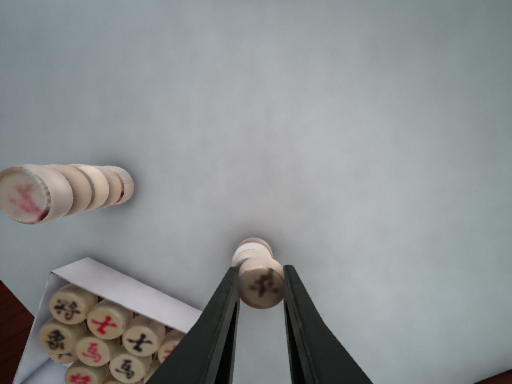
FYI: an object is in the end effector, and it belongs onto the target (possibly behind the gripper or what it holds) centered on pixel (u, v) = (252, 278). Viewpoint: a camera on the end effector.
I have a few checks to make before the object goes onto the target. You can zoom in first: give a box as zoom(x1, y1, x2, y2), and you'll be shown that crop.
zoom(220, 220, 330, 330)
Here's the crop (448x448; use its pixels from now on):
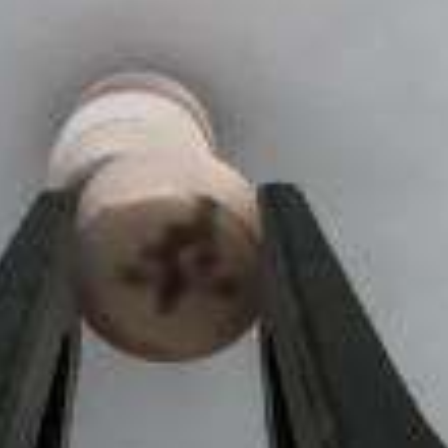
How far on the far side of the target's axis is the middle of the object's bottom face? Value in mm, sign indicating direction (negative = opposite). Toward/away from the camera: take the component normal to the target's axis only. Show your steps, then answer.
Leading end at [168, 227], target at [133, 236]
Gap along the axis ≈ 1.8 mm
Pushed straight on, it lands at [168, 219]
Its miss has a component of 19.4 px towards the camera
Scale that way ≈ 6.46 px/mm
Offset = 19.4 / 6.46 = 3.0 mm
So: -3.0
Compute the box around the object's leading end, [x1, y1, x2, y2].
[74, 141, 264, 308]
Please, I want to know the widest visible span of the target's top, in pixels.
182
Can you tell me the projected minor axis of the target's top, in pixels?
163
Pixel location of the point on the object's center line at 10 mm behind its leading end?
[168, 282]
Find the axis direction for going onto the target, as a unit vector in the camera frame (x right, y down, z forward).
[0.03, -0.17, 0.99]
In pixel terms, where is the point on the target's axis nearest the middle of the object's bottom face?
[132, 245]
